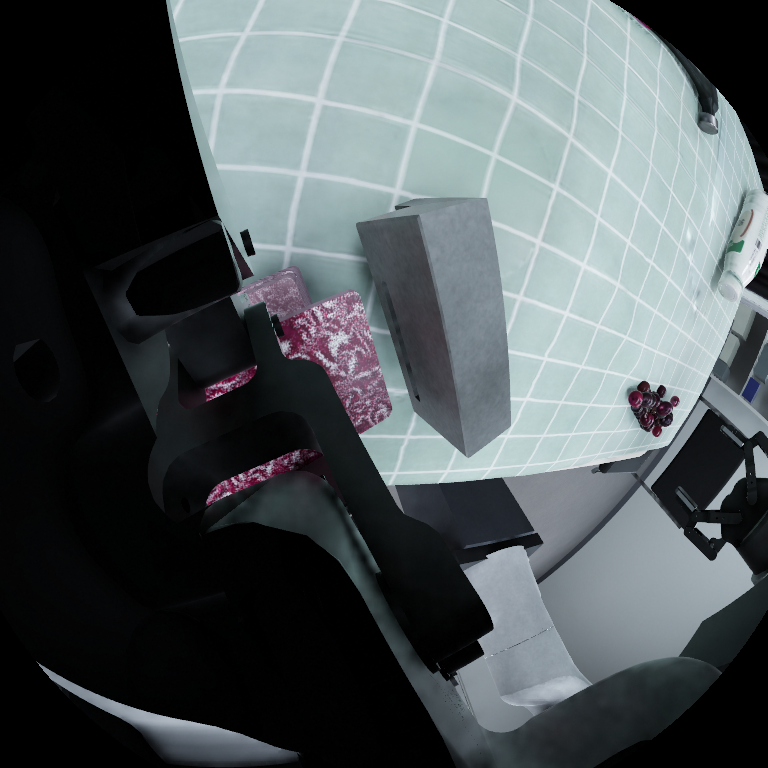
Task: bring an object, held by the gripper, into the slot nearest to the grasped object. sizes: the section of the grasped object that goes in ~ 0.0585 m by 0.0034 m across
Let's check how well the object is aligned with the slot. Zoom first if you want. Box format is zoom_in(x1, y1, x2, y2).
zoom_in(280, 240, 510, 470)
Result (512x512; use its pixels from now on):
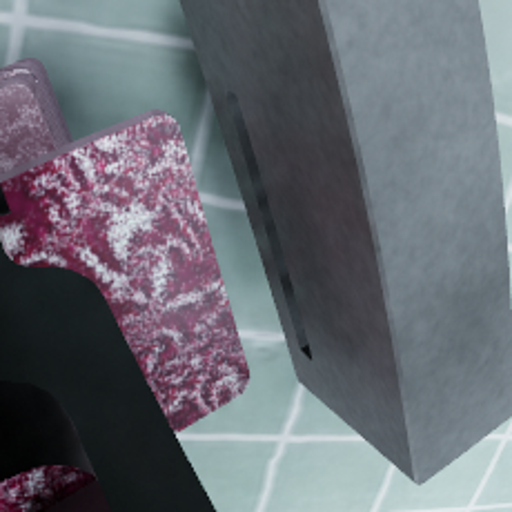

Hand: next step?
Swing the object's rear end 11° to the far side, pivoting on its leading end. Twist it 3° clockwise, as seen from its rear end. Shift the object 2 mm toward the bottom of the picture and 2 mm to the far side. Then guide it straight in.

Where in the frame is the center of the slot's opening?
(272, 236)

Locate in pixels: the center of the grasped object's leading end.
(215, 255)

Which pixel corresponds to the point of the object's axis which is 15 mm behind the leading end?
(147, 292)

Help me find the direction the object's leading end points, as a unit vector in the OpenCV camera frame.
[0.78, -0.46, 0.42]

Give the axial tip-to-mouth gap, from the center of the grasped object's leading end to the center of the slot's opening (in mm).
12

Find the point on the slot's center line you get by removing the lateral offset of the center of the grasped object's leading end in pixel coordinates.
(218, 265)

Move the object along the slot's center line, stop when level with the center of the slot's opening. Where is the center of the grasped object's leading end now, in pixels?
(270, 226)

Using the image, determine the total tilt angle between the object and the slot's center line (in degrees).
11
